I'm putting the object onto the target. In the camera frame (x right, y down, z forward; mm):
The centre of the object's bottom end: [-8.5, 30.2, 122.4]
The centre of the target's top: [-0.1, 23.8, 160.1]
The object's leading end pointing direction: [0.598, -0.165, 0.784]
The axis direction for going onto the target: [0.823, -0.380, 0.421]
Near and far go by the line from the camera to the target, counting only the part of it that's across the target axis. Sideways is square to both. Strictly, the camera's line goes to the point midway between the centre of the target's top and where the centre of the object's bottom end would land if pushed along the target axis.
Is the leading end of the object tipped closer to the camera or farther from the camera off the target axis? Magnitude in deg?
farther, 28°
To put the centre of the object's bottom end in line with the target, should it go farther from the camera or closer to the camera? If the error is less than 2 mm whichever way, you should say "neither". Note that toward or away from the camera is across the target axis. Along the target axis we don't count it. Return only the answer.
farther
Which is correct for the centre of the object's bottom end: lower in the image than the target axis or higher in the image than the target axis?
lower
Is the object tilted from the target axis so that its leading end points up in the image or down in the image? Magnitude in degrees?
down, 1°
